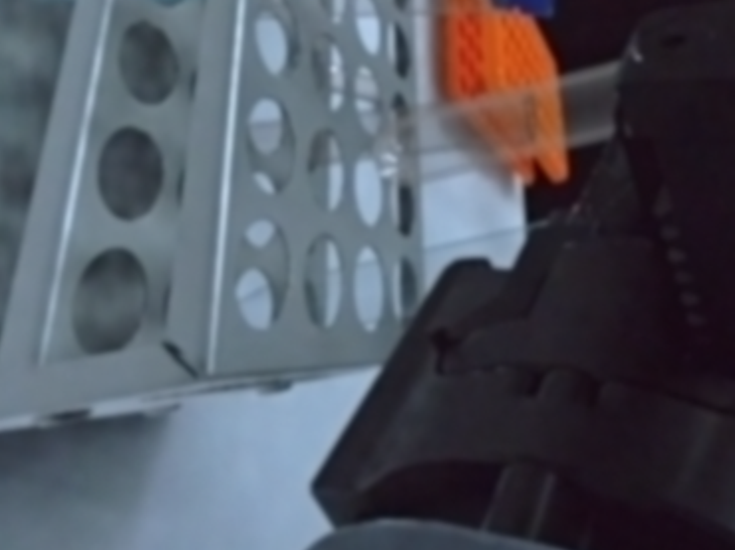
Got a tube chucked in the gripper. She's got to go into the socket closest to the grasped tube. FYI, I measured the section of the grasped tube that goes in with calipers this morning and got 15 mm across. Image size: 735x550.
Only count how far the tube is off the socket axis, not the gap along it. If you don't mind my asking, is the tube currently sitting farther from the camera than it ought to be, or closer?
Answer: closer

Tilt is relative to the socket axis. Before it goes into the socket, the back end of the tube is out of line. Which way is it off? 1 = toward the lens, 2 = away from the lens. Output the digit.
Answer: 1

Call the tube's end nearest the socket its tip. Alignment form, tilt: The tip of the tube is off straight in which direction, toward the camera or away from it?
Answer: The tip is off straight by 4° away from the camera.

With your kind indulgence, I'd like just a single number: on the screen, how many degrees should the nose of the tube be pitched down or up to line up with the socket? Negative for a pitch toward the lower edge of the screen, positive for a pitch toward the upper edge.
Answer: +3°

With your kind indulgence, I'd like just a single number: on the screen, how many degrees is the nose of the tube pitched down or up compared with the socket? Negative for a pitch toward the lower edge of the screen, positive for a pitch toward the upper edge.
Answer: -3°
